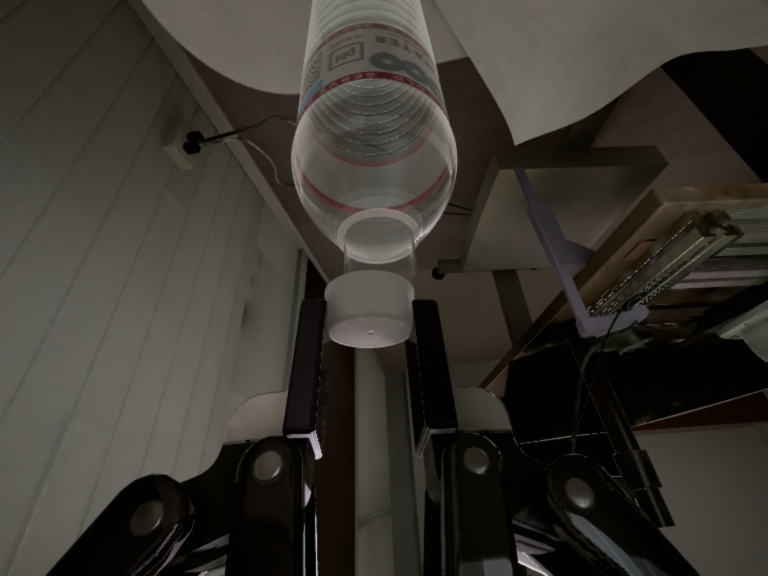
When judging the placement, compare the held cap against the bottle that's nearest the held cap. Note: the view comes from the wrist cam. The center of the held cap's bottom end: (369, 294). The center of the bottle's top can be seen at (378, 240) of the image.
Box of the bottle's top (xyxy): [336, 210, 420, 265]
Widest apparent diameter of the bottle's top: 84 px
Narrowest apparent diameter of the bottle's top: 54 px
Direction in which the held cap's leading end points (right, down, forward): [-0.04, -0.87, 0.50]
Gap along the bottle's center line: 21.2 mm
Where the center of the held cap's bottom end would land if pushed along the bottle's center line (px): (368, 240)
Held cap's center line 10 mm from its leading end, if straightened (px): (370, 323)

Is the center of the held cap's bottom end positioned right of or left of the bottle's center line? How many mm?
Left, 3.6 mm

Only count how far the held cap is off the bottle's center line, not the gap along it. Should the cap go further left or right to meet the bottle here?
right

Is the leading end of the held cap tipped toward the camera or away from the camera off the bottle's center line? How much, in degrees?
Toward, 1°
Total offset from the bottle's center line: 3.6 mm
